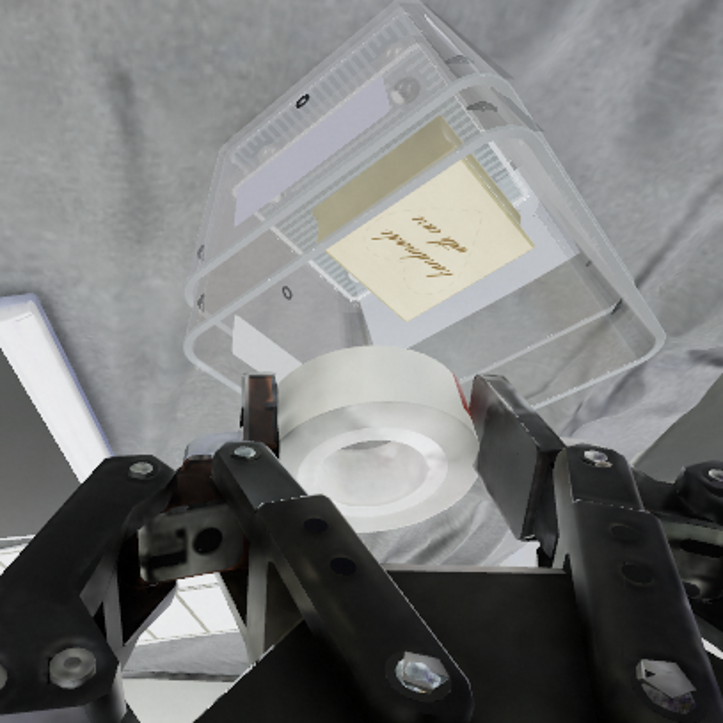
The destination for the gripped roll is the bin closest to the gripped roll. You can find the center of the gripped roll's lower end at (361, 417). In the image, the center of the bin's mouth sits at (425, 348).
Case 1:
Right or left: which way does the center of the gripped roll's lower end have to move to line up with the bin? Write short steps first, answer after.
Leading end at (361, 417), bin at (425, 348)
Gap along the axis ≈ 16.1 mm
Pushed straight in, it lands at (352, 371)
Its miss has a component of 76.5 px left
Scale that way ≈ 3.69 px/mm
Offset = 76.5 / 3.69 = 20.7 mm
=> right
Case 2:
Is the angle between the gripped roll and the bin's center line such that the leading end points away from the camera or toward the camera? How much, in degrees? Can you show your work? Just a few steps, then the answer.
If it were straight, the gripped roll would be seen about 55° from end-on
It's seen about 50° from end-on
Its rear end leans 55 - 50 = 5° toward the camera, so its leading end points away from the camera
=> 5° away
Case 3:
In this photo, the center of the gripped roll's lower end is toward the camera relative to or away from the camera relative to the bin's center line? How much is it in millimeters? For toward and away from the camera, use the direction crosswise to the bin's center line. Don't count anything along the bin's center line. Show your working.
Leading end at (361, 417), bin at (425, 348)
Gap along the axis ≈ 16.1 mm
Pushed straight in, it lands at (352, 371)
Its miss has a component of 6.0 px away from the camera
Scale that way ≈ 2.25 px/mm
Offset = 6.0 / 2.25 = 2.7 mm
=> 2.7 mm away
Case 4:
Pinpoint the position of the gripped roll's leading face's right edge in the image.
(464, 396)
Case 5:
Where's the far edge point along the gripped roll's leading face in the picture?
(378, 474)
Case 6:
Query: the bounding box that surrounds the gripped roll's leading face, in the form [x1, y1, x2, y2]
[262, 345, 463, 476]
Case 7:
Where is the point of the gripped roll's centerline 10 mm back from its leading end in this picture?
(366, 446)
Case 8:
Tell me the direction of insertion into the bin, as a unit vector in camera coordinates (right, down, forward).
[-0.03, -0.77, 0.64]
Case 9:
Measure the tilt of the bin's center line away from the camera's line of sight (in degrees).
51
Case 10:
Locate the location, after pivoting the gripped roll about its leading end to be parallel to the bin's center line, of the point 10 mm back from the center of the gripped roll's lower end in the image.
(367, 448)
